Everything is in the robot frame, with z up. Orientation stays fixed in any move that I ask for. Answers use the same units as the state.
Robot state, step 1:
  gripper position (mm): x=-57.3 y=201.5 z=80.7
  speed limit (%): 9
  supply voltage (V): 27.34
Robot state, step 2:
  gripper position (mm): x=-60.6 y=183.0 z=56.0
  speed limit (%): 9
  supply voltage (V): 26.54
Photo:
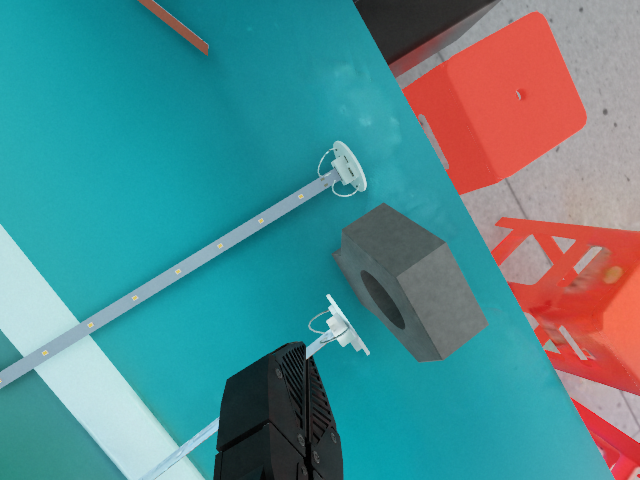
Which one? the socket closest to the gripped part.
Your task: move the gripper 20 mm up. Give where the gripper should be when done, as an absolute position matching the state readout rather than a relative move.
x=-60.6 y=183.0 z=76.0
